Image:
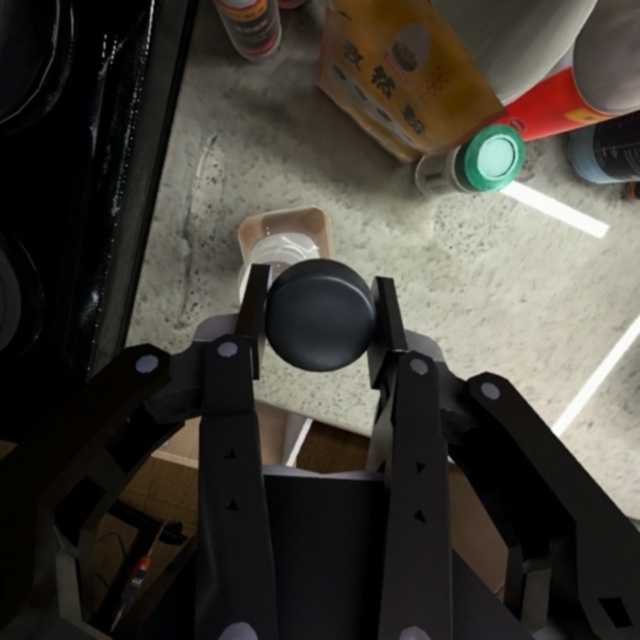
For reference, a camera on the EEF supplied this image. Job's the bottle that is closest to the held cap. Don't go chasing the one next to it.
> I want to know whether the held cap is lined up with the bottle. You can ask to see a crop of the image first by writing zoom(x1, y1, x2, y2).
zoom(180, 150, 470, 440)
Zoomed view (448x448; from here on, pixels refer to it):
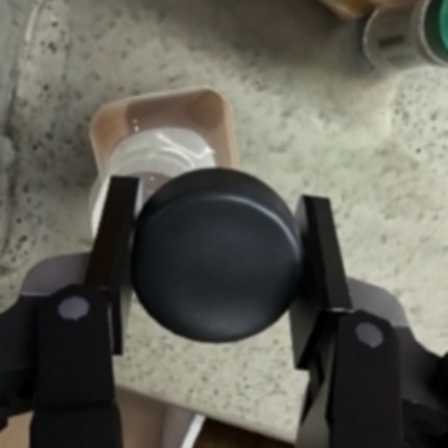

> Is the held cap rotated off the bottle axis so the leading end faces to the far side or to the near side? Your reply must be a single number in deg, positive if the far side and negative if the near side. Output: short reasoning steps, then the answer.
If it were straight, the held cap would be seen about 18° from end-on
It's seen about 24° from end-on
Its tail end leans 24 - 18 = 6° to the far side, so its leading end points to the near side
Answer: -6

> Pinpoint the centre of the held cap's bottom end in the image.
(215, 245)

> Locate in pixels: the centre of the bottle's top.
(148, 228)

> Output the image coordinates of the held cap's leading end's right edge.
(294, 254)

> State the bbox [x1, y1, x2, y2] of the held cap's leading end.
[133, 166, 295, 313]

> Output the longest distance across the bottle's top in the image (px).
115

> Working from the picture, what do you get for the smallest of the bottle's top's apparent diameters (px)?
107

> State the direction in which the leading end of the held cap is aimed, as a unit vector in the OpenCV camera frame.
[-0.03, -0.43, 0.90]

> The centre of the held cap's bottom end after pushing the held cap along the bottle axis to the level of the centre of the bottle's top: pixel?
(213, 228)

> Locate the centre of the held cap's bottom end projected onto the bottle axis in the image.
(142, 245)
